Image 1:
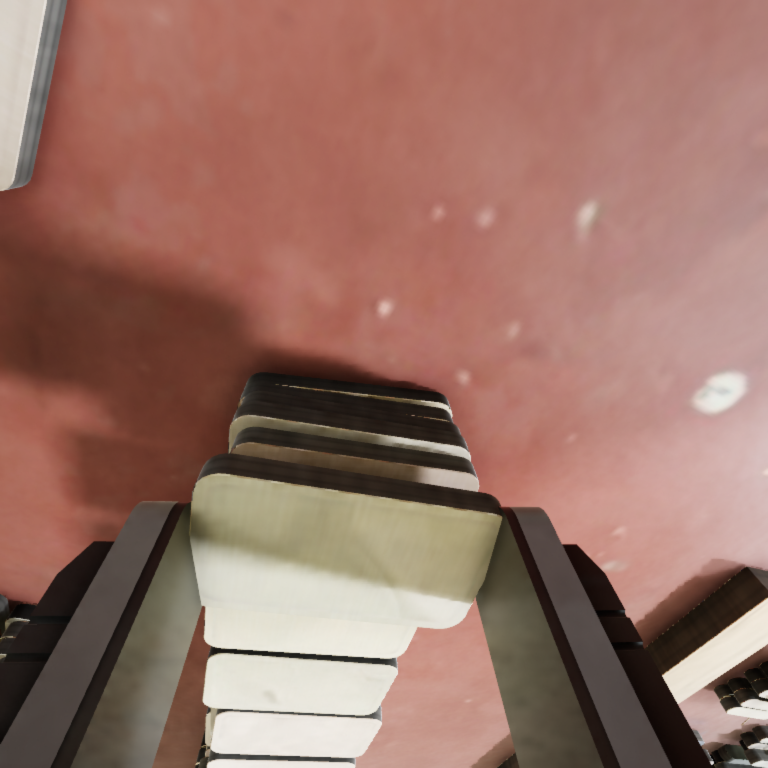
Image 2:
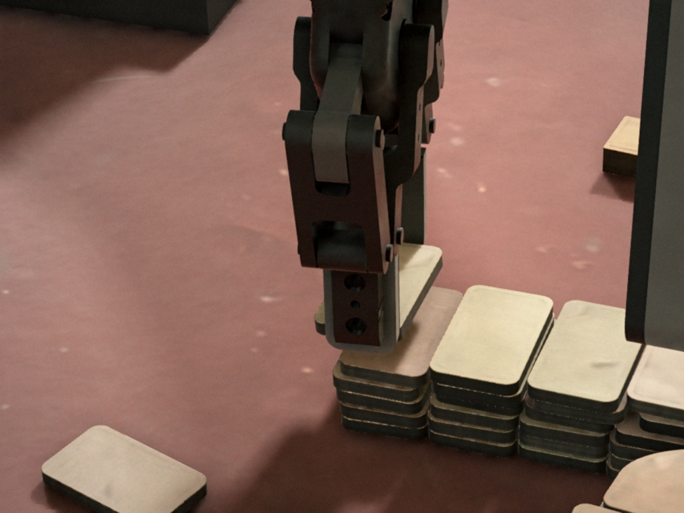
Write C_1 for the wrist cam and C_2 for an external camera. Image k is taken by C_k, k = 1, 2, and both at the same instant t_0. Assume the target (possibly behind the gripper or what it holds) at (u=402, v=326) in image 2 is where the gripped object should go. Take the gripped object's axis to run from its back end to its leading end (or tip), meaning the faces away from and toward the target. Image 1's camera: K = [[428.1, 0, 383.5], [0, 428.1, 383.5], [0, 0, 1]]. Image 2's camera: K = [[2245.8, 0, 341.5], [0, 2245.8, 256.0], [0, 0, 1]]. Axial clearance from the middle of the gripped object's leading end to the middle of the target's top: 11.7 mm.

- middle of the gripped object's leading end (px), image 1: (346, 538)
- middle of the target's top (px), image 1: (349, 512)
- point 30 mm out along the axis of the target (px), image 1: (347, 679)
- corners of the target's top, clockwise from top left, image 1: (228, 438), (487, 475), (441, 568), (221, 546)
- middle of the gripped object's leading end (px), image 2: (380, 296)
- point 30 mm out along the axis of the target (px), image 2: (400, 249)
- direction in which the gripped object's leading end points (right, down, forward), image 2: [0.10, 0.82, 0.56]
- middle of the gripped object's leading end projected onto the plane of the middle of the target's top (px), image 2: (381, 325)
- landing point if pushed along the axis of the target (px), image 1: (347, 487)
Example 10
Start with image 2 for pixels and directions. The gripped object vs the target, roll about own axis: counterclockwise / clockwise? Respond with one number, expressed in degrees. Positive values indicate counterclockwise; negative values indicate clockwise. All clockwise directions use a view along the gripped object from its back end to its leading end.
-1.2
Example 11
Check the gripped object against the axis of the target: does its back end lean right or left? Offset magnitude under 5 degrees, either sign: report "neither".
neither
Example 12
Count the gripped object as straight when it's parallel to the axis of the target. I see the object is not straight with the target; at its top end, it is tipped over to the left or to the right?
It is tipped to the left.
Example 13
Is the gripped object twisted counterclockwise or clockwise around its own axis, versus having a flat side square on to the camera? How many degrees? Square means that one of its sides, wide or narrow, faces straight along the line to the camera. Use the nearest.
23.0 degrees clockwise
